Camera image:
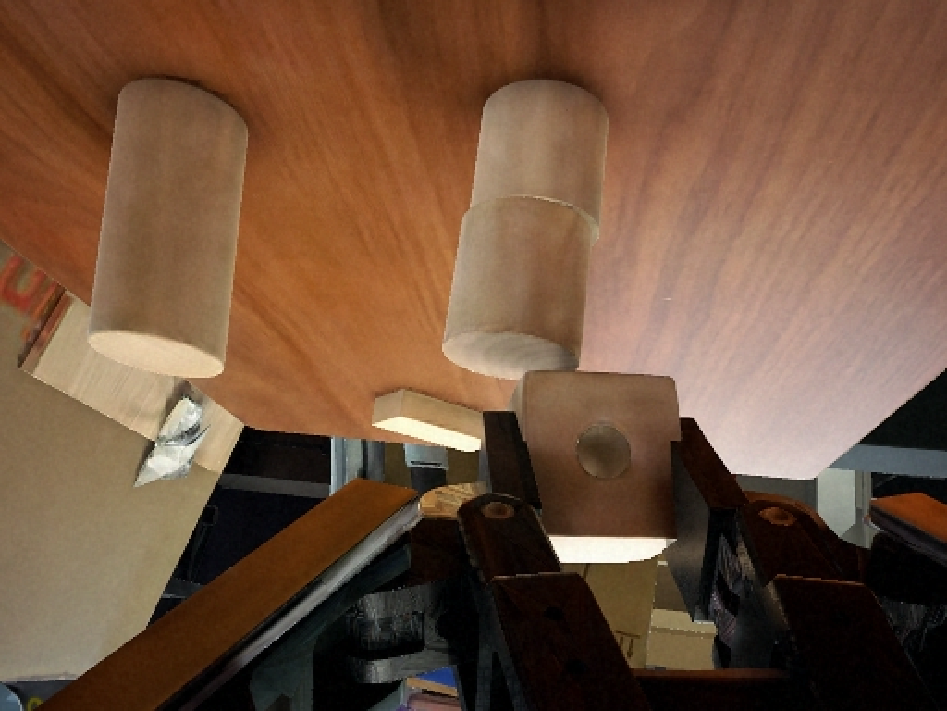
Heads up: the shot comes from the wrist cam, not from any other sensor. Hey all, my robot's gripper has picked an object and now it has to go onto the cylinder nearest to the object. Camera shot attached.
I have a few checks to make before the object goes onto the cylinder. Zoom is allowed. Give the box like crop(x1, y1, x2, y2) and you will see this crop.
crop(270, 141, 840, 711)
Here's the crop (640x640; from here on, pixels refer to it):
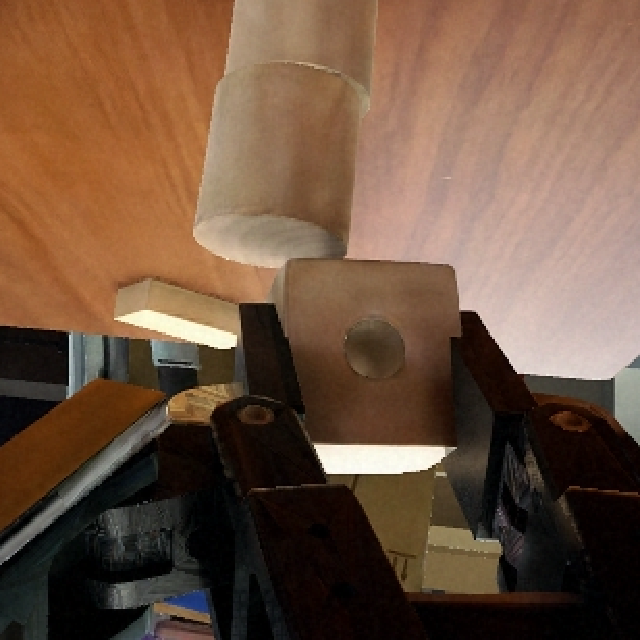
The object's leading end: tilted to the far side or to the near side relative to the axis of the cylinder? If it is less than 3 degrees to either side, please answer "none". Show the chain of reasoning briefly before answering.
If it were straight, the object would be seen about 73° from end-on
It's seen about 71° from end-on
Its rear end leans 73 - 71 = 2° to the near side, so its leading end points to the far side
=> none
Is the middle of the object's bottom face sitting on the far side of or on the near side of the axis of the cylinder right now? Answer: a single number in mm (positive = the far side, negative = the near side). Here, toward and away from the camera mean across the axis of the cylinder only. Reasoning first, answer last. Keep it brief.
Leading end at (351, 286), cylinder at (270, 244)
Gap along the axis ≈ 7.7 mm
Pushed straight on, it lands at (355, 245)
Its miss has a component of 6.8 px to the near side
Scale that way ≈ 1.83 px/mm
Offset = 6.8 / 1.83 = 3.7 mm
=> -3.7
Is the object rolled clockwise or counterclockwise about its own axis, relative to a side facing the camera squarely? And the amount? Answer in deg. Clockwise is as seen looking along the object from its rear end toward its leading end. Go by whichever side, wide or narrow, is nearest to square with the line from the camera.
Clockwise, 13 degrees
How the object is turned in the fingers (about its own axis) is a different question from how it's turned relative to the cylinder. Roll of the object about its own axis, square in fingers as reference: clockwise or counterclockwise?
Clockwise
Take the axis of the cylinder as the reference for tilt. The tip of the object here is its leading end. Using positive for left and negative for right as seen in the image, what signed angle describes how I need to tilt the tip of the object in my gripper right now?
-6°
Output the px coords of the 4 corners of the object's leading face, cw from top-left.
(283, 254), (457, 262), (409, 314), (259, 307)
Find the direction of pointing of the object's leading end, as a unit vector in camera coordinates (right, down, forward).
[0.01, -0.93, 0.37]
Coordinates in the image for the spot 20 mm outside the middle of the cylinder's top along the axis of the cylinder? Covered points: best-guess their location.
(258, 350)
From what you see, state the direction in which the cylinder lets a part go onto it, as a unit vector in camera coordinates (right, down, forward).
[0.12, -0.94, 0.33]
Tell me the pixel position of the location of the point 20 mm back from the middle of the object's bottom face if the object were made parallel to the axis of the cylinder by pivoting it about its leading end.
(342, 398)
